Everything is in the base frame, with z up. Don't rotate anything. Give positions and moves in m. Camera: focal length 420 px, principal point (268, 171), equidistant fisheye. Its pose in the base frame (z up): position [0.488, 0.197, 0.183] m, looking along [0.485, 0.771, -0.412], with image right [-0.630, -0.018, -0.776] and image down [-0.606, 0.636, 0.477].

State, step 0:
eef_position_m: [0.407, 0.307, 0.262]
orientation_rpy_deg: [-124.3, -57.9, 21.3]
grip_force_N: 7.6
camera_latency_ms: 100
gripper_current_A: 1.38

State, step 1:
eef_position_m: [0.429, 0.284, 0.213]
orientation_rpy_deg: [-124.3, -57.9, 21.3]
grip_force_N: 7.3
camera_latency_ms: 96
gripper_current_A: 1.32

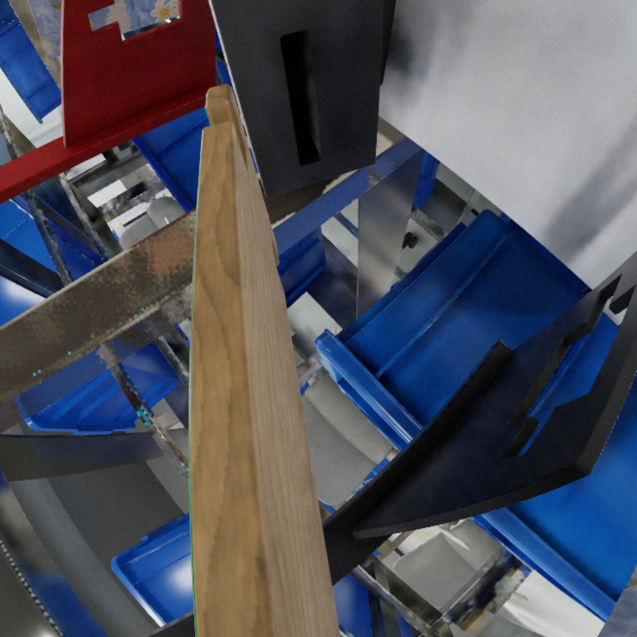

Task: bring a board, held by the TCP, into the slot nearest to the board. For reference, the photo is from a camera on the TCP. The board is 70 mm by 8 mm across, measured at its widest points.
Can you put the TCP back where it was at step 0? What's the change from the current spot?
[-0.022, 0.023, 0.049]
